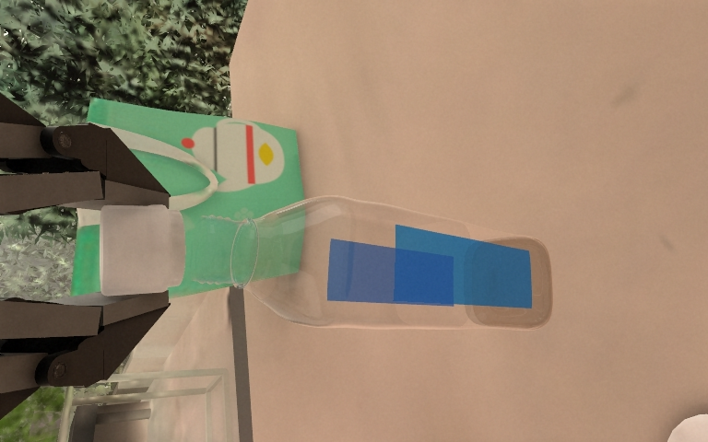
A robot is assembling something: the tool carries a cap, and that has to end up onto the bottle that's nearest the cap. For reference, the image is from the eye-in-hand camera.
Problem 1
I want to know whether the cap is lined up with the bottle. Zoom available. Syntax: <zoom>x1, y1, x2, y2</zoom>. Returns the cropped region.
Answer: <zoom>60, 210, 230, 380</zoom>
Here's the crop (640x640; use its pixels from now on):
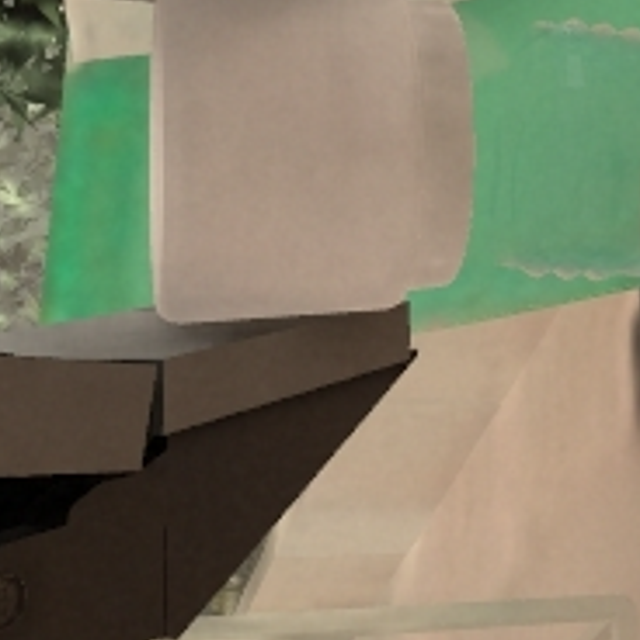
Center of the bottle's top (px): (540, 144)
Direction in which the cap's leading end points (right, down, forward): [0.82, 0.00, 0.57]
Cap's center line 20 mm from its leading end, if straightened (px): (216, 116)
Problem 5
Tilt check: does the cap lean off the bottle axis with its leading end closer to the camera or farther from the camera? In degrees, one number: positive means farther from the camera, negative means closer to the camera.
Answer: 0
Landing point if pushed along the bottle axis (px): (532, 151)
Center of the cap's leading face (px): (444, 141)
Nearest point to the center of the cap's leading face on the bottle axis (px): (450, 134)
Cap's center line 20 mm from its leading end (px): (213, 149)
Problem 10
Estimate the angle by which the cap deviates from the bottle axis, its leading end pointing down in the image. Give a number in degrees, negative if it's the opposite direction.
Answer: -9
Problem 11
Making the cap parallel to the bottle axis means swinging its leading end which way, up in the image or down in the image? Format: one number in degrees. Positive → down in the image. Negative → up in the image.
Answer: +9
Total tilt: 9 degrees
